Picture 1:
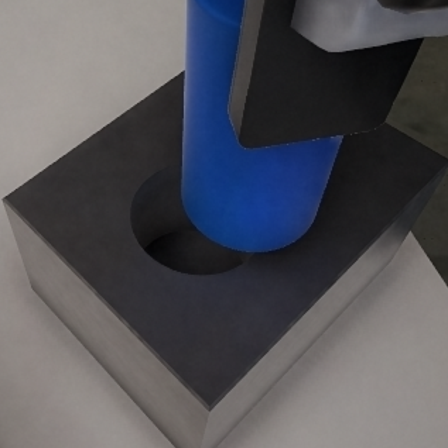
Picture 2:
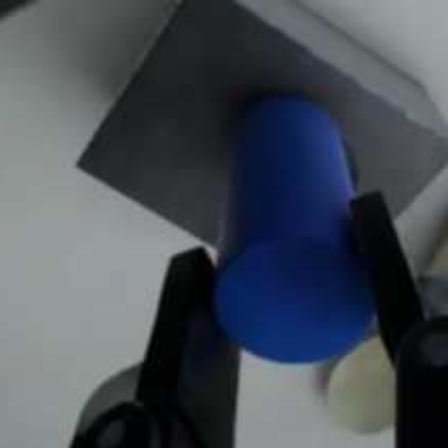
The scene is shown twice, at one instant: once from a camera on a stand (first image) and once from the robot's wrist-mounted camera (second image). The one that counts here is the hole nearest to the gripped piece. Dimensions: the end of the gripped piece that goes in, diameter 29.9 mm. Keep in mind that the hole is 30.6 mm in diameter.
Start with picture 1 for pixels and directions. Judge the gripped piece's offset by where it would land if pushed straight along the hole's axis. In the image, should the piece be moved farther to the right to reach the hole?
No
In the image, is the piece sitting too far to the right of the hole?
Yes
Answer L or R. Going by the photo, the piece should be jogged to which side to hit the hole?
L
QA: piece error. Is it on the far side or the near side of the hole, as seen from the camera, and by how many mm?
Far side, 5 mm
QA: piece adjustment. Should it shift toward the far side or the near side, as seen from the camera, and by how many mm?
Near side, 5 mm
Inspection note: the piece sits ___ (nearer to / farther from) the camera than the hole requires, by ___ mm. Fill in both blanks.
Farther from, 5 mm
